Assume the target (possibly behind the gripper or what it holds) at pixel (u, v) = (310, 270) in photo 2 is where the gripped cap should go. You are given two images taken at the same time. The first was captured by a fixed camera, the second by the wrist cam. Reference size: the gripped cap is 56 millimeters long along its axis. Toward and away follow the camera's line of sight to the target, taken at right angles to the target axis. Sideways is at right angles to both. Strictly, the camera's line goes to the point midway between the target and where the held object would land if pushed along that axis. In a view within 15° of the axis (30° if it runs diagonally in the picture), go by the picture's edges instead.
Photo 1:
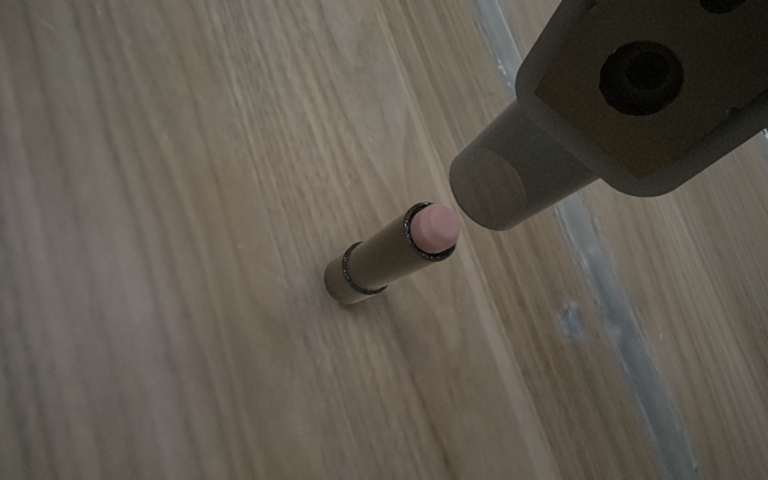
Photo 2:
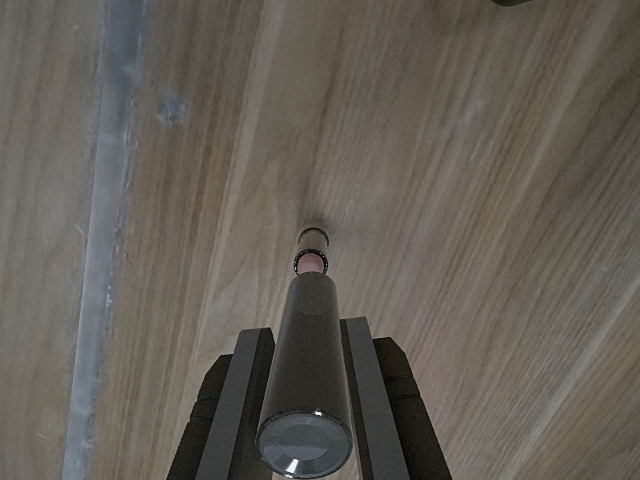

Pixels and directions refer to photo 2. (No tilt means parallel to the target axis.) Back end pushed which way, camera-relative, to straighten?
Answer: Toward the camera.
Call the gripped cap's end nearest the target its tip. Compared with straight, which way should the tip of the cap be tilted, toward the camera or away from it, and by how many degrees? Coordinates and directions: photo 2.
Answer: Away from the camera, 4°
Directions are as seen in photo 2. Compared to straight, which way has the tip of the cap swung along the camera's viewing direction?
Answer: Toward the camera
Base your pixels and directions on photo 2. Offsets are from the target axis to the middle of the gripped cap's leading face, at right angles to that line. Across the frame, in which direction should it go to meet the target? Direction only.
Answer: left
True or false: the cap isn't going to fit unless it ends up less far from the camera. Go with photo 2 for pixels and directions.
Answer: True
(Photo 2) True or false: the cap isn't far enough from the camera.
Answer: False
